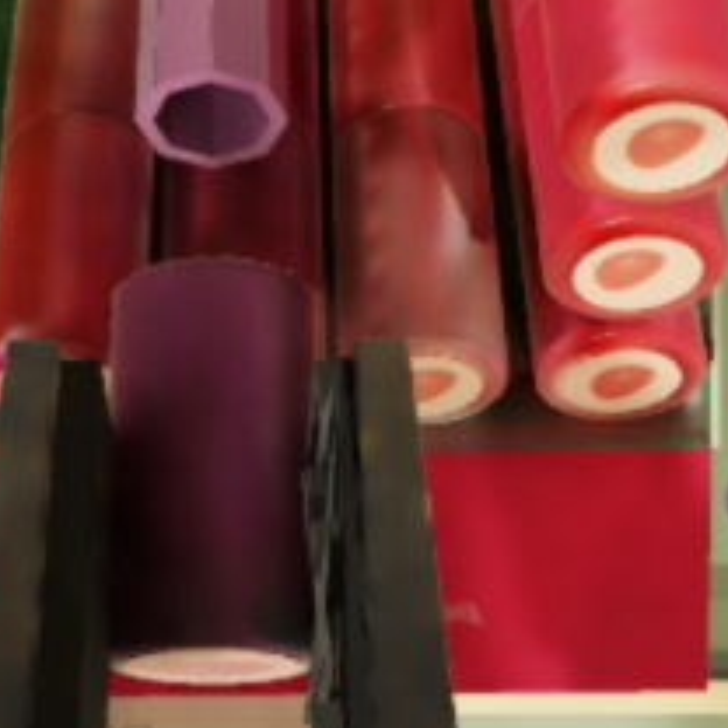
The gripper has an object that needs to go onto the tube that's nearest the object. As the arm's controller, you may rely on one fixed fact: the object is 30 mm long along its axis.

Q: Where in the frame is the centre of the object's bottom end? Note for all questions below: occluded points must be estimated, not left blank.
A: x=214, y=295
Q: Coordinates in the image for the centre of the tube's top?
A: x=211, y=120
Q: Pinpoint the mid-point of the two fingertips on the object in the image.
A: x=212, y=418
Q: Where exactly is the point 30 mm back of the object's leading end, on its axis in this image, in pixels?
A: x=212, y=664
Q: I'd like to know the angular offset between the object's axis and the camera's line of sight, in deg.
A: 68°
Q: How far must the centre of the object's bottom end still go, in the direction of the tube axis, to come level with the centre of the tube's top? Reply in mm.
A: 13.5 mm
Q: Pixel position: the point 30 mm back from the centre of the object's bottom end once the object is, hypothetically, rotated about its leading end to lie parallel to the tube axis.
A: x=209, y=640
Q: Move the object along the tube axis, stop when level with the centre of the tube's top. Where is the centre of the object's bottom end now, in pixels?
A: x=216, y=167
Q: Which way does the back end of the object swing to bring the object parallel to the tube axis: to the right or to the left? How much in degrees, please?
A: 0°
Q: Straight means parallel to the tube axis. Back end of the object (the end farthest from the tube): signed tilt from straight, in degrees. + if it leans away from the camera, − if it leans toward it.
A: 12°
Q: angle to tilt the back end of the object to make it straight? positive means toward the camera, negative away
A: +12°
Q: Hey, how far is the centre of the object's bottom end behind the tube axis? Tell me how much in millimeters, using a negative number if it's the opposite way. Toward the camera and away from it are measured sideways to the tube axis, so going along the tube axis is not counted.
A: 6.4
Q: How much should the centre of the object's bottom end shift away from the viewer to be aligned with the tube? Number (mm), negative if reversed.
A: -6.4
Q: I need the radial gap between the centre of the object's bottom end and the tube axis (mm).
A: 6.4 mm
